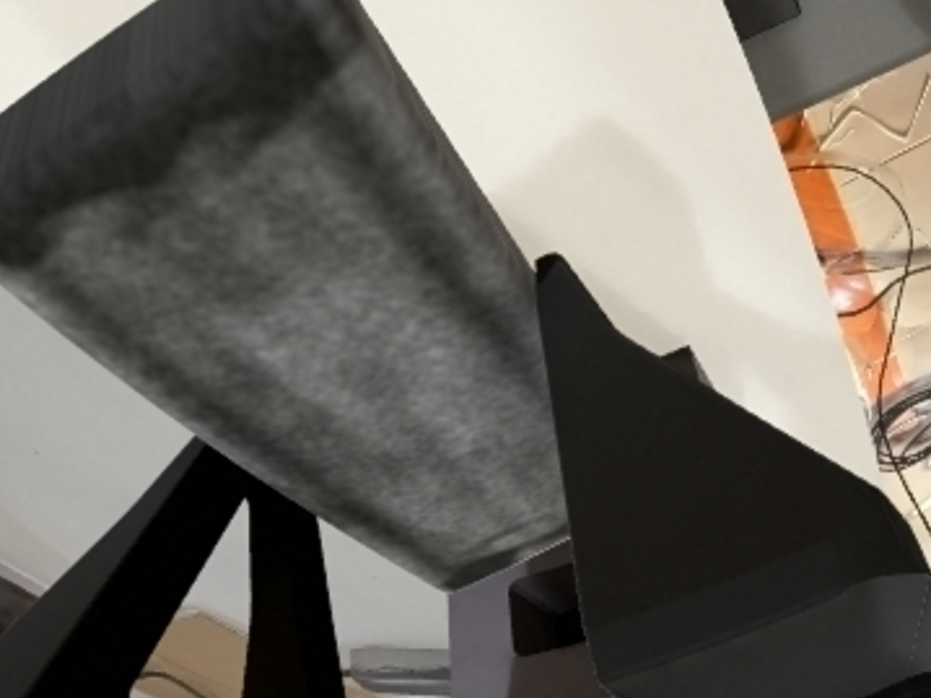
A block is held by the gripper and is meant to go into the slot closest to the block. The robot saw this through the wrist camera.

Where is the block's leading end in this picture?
[538, 508]

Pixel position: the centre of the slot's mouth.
[604, 593]

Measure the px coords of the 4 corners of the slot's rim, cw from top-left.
[507, 581], [694, 521], [712, 603], [513, 659]

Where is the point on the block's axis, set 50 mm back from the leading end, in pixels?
[419, 393]

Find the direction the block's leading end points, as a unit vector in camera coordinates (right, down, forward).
[0.41, 0.62, 0.66]

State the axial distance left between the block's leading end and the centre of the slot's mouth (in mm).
39.4 mm

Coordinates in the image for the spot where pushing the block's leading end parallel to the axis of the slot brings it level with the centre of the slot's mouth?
[613, 575]

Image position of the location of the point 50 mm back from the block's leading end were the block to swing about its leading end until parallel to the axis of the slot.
[395, 372]

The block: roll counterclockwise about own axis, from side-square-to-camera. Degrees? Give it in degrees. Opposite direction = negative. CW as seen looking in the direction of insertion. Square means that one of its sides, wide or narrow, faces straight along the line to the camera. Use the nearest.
-22

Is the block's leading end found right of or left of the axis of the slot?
right

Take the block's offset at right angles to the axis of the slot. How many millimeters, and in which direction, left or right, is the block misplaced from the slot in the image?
2.6 mm, right

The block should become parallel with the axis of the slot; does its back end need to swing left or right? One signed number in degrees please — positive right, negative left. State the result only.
-5

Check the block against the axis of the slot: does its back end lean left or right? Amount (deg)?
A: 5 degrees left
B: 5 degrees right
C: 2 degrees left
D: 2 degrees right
B

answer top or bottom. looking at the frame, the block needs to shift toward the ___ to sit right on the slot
bottom

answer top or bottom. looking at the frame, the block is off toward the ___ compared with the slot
top

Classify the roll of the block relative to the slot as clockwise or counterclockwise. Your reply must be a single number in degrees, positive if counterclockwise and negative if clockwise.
12

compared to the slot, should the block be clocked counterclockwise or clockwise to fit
clockwise

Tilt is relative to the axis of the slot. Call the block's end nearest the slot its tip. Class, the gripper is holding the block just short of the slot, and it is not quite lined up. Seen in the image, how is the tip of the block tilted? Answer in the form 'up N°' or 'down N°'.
up 6°

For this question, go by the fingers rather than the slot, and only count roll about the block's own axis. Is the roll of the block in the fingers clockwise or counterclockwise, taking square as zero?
counterclockwise
